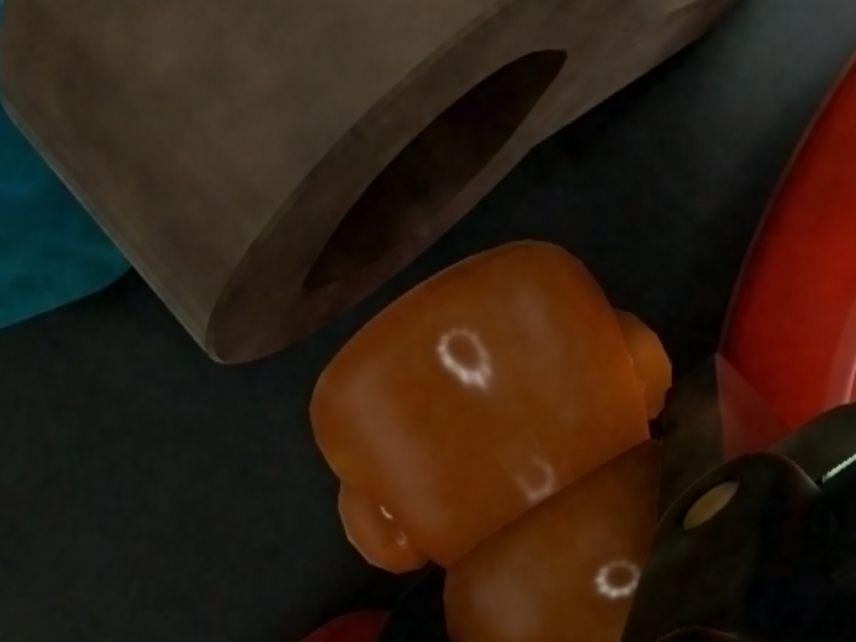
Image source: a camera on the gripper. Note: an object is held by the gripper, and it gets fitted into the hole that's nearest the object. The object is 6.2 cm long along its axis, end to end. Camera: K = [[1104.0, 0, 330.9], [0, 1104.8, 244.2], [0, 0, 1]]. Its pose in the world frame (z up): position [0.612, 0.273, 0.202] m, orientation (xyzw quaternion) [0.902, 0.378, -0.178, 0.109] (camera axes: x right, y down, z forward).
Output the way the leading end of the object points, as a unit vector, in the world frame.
[-0.98, 0.09, -0.18]

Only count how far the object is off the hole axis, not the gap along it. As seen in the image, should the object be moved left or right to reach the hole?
Right

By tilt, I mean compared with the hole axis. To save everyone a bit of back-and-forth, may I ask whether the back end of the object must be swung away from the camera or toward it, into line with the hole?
Away

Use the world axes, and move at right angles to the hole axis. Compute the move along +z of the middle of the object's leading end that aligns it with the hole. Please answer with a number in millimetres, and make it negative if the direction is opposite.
-4.4

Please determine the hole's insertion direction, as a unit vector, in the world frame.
[-1.00, 0.00, 0.00]

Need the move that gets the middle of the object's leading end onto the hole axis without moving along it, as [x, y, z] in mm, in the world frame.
[0.0, 11.8, -4.4]

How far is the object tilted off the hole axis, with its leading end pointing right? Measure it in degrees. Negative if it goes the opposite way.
8

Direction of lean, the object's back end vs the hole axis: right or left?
left

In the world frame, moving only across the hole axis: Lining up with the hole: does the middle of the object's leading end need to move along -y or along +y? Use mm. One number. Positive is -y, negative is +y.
-11.8
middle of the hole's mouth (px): (435, 173)
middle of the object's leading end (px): (419, 315)
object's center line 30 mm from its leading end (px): (572, 544)
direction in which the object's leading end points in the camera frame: [-0.51, -0.78, 0.36]
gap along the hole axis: 11.2 mm
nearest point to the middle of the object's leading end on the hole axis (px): (500, 242)
